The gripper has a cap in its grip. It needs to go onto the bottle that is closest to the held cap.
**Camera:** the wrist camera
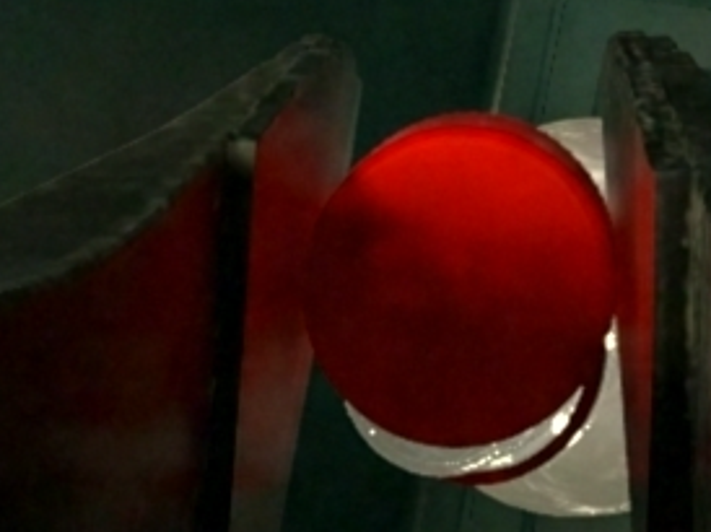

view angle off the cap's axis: 12°
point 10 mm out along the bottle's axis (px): x=405, y=367
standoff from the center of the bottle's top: 5.7 mm
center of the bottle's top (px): x=439, y=356
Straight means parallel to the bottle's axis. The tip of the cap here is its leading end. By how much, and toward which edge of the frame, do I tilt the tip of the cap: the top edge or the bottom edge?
12° toward the bottom edge
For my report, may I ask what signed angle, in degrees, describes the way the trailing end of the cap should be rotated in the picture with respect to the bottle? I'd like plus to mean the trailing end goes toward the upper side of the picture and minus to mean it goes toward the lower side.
+12°
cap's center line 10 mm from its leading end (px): x=462, y=280
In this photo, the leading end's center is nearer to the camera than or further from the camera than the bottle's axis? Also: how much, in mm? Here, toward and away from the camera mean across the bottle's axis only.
7.4 mm nearer
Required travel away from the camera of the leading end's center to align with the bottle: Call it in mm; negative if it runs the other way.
+7.4
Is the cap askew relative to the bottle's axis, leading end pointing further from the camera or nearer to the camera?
further
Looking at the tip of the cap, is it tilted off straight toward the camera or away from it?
Away
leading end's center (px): x=471, y=259
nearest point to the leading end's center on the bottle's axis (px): x=420, y=362
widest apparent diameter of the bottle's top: 236 px
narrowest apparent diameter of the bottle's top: 209 px
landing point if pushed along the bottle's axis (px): x=487, y=258
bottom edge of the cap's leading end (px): x=499, y=408
